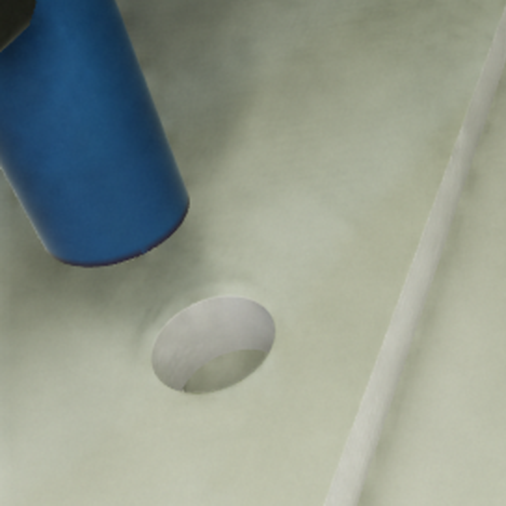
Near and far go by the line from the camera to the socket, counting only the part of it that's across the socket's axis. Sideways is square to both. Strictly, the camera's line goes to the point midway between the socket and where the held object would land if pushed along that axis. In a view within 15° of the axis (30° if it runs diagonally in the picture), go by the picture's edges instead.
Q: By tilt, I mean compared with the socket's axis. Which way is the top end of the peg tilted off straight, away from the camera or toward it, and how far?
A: Away from the camera, 2 degrees
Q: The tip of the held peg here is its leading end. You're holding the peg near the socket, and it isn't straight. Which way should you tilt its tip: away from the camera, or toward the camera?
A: away
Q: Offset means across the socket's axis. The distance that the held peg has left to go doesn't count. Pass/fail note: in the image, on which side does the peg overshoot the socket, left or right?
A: Left
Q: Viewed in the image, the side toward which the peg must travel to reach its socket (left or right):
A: Right
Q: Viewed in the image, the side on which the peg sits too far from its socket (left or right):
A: Left
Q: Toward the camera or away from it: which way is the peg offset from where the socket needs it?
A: Toward
